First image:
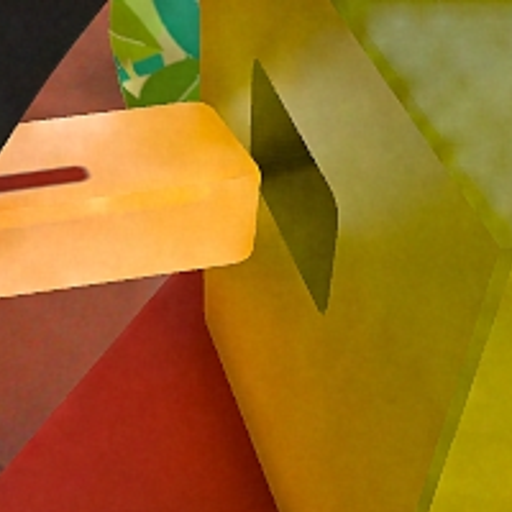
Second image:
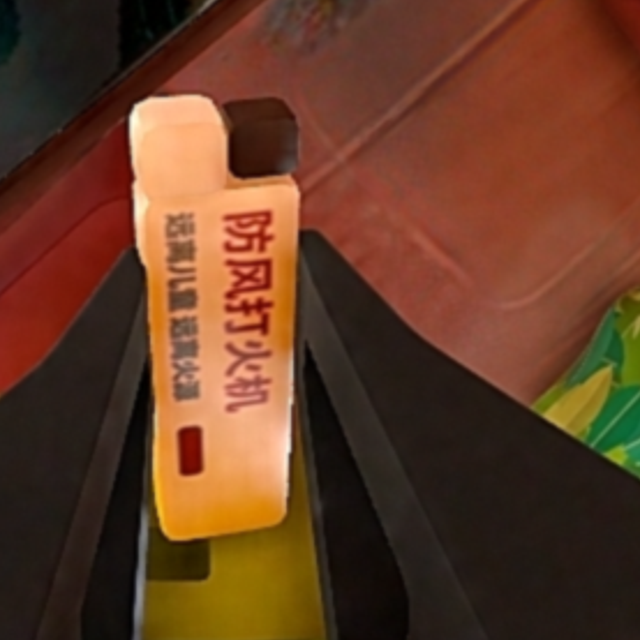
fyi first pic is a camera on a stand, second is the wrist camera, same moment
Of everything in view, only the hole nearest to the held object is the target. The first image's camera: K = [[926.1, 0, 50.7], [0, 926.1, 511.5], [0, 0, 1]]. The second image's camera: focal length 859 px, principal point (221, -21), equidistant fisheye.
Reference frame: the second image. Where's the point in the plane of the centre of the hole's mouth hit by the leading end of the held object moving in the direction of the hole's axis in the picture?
(220, 520)

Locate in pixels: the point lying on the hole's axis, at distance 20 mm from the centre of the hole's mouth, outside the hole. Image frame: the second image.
(129, 457)

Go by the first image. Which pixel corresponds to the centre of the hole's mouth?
(288, 185)

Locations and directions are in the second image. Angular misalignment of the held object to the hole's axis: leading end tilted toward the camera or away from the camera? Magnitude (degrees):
7 degrees away

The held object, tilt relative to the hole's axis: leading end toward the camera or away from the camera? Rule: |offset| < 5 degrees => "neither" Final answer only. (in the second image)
Away

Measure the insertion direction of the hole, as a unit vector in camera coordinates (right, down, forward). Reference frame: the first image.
[0.97, -0.23, -0.03]

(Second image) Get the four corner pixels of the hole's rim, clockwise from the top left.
(69, 524), (210, 527), (211, 581), (59, 577)

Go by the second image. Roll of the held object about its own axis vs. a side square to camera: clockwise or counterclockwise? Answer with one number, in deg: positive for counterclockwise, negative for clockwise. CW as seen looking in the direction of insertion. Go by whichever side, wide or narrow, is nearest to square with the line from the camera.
+11

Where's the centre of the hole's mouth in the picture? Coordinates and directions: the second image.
(137, 552)

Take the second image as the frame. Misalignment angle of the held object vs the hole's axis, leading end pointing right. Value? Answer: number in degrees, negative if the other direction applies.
+1

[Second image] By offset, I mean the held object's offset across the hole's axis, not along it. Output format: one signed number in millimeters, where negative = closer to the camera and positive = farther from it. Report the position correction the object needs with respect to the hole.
-7

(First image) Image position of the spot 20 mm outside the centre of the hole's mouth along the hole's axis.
(66, 238)

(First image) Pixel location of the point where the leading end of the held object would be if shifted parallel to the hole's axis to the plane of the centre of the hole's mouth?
(244, 174)

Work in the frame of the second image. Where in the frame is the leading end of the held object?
(220, 516)

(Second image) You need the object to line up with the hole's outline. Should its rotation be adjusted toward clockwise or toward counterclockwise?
It should be adjusted toward clockwise.

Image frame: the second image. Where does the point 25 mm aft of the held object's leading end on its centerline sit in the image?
(218, 406)

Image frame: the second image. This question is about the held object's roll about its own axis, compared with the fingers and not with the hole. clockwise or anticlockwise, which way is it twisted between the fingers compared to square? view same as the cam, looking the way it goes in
anticlockwise

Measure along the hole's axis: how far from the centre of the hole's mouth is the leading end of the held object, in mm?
1 mm

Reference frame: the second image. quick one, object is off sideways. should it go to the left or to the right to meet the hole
to the left

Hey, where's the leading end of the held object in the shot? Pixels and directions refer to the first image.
(234, 176)

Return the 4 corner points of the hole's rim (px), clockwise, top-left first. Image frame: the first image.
(252, 49), (340, 206), (325, 324), (249, 169)

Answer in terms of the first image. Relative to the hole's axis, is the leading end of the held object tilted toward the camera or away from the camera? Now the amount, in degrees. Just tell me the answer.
5 degrees away
